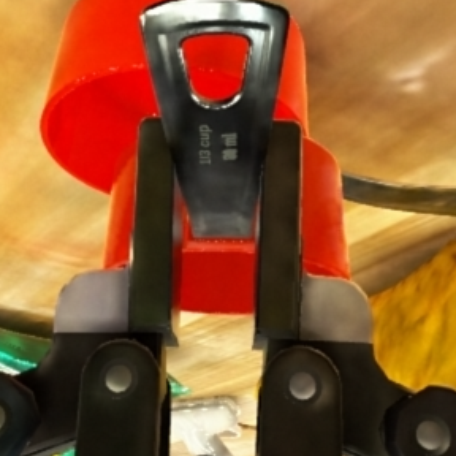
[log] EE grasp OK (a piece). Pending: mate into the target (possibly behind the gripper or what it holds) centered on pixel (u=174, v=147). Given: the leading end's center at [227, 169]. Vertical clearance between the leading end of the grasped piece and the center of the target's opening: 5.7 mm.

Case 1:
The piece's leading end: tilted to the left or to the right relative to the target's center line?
Left
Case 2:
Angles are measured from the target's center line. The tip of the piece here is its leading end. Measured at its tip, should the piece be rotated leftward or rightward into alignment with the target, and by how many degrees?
Rightward, 2°
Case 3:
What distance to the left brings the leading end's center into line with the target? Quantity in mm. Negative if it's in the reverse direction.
+14.7
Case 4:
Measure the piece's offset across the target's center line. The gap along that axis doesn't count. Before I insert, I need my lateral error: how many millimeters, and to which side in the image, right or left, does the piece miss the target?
14.7 mm, right
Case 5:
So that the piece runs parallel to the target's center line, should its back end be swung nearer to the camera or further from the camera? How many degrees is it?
7° nearer
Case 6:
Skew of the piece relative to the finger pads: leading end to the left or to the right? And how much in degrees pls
0°
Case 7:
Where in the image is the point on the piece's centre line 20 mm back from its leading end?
[225, 240]
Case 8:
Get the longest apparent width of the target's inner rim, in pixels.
255
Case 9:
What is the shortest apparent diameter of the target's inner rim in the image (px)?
135
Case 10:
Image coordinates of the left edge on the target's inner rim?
[47, 138]
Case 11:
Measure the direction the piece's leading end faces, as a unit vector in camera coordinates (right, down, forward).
[0.03, -0.91, 0.41]
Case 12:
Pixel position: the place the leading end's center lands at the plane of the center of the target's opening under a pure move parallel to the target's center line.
[227, 151]
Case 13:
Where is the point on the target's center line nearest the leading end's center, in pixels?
[172, 165]
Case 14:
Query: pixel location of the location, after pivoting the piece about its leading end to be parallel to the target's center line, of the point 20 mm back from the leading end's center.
[223, 236]
